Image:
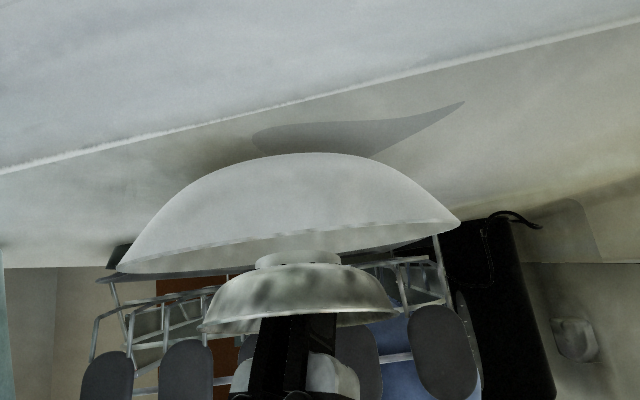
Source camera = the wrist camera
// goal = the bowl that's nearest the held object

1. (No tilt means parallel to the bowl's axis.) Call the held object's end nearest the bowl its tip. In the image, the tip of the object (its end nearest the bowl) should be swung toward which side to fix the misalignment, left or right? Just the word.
left
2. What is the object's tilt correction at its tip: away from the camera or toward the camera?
The tip needs 14° toward the camera.
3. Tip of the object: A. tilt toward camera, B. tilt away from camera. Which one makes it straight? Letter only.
A
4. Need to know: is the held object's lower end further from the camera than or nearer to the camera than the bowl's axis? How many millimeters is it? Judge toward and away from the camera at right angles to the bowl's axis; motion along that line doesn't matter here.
Unclear from this view: somewhere between 14.0 mm nearer and 14.0 mm further. A closer look or another angle would help.
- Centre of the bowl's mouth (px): [297, 251]
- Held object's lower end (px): [298, 262]
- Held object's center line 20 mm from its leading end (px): [300, 309]
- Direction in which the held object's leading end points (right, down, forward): [-0.07, -0.89, 0.45]
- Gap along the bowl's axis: 5.3 mm
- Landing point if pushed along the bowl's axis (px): [297, 251]
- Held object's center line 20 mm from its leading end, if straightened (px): [304, 309]
